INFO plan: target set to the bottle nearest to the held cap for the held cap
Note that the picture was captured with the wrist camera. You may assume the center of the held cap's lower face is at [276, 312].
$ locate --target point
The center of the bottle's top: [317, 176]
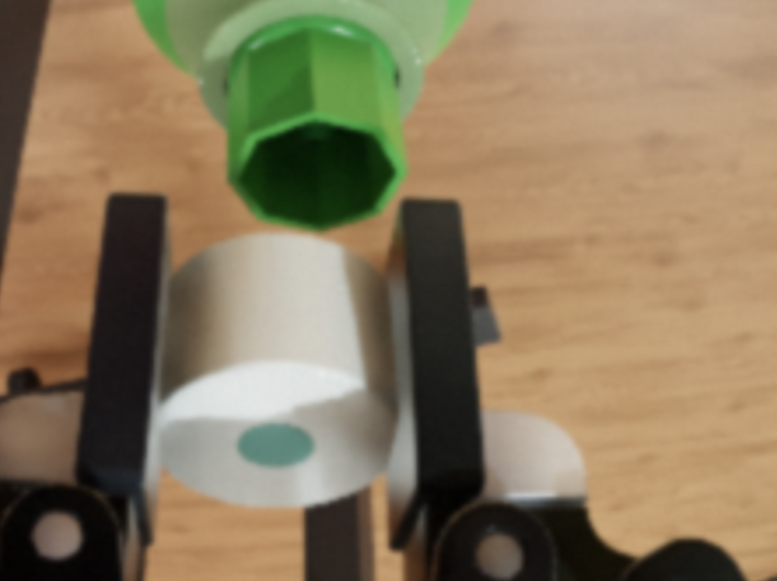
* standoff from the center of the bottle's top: 19.5 mm
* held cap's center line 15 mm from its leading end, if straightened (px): [278, 414]
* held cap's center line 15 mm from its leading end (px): [276, 407]
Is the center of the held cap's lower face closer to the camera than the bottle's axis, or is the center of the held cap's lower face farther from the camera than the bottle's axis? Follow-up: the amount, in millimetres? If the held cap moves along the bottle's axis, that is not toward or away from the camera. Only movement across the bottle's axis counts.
3.9 mm farther
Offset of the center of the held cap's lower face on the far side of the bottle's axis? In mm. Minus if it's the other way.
3.9
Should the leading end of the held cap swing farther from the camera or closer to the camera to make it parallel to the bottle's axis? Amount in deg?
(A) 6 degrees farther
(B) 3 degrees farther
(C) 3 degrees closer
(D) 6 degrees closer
D
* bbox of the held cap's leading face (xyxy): [160, 228, 392, 382]
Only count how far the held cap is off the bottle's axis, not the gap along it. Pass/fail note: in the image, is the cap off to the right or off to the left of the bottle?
Off to the left
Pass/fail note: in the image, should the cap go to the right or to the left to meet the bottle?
To the right
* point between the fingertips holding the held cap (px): [281, 240]
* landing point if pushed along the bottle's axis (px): [274, 196]
